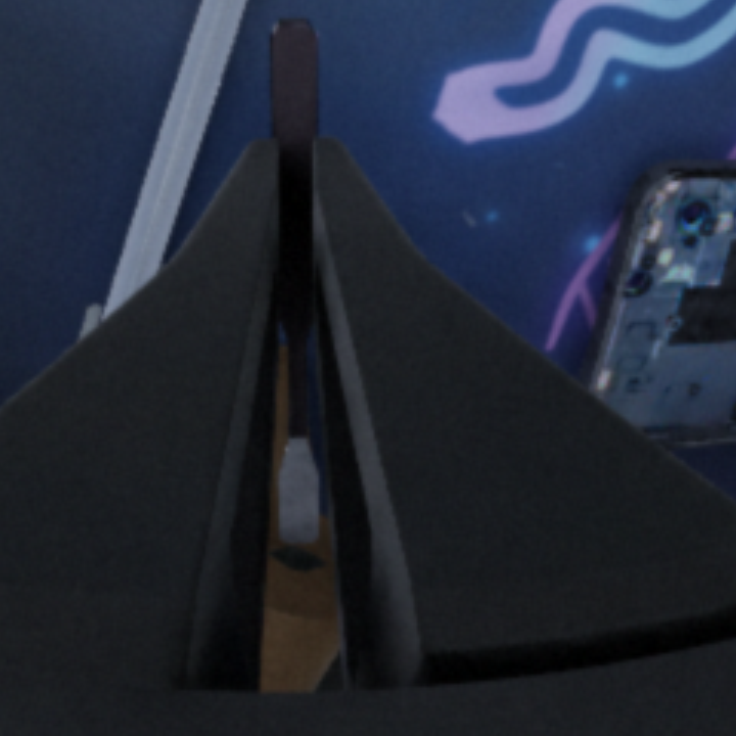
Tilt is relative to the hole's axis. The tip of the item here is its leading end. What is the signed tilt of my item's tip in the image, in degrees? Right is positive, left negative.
16.1°
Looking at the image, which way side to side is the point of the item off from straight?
Right
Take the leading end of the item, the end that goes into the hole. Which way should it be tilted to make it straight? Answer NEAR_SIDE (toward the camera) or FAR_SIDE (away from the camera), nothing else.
NEAR_SIDE
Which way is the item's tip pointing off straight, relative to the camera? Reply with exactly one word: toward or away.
away
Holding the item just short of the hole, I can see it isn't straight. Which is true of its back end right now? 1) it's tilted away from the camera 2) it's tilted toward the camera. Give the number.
2
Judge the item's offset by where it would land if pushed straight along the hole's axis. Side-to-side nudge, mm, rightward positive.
0.9 mm
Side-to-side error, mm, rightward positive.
-0.9 mm
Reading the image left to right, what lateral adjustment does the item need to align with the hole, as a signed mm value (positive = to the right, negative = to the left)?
+0.9 mm
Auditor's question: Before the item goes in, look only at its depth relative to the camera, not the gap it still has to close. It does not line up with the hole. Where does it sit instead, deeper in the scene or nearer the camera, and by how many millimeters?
Deeper in the scene, 1.9 mm
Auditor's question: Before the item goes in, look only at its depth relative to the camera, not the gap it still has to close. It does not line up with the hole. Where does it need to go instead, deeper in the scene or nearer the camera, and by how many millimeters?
Nearer the camera, 1.9 mm
